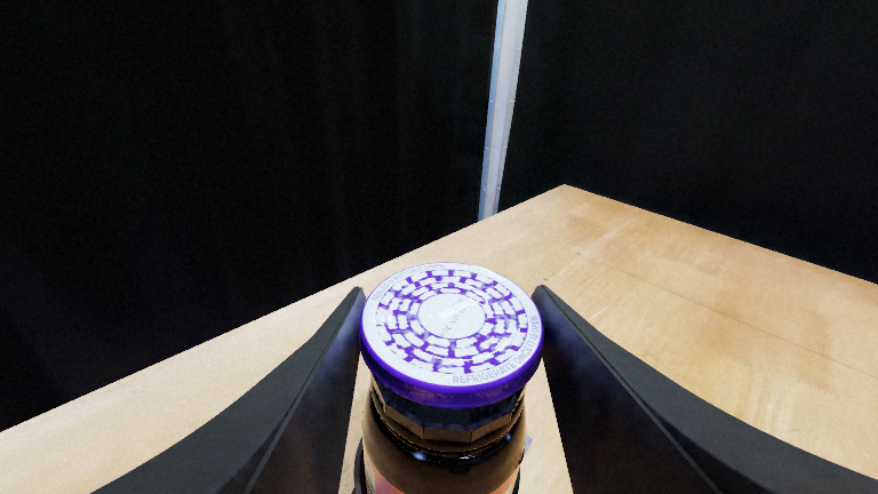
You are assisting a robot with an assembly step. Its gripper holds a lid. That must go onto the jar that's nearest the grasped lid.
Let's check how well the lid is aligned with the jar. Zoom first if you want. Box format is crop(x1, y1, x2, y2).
crop(300, 180, 610, 490)
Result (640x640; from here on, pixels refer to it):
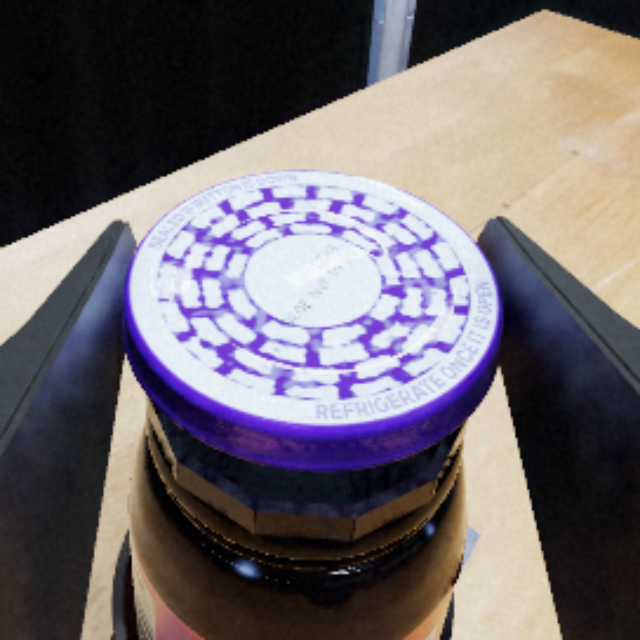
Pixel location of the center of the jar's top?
[308, 368]
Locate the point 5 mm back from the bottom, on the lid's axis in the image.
[312, 286]
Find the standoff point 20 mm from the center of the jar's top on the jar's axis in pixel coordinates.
[316, 289]
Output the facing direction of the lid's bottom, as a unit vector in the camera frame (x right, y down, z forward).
[-0.03, 0.85, 0.52]
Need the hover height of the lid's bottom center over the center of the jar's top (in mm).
15 mm
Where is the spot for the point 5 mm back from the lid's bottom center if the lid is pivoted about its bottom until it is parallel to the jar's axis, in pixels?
[312, 285]
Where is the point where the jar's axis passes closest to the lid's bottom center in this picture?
[314, 309]
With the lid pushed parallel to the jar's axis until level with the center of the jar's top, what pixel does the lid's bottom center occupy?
[305, 366]
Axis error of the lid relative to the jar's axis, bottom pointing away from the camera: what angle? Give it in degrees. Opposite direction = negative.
+1
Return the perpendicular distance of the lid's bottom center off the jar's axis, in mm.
1 mm
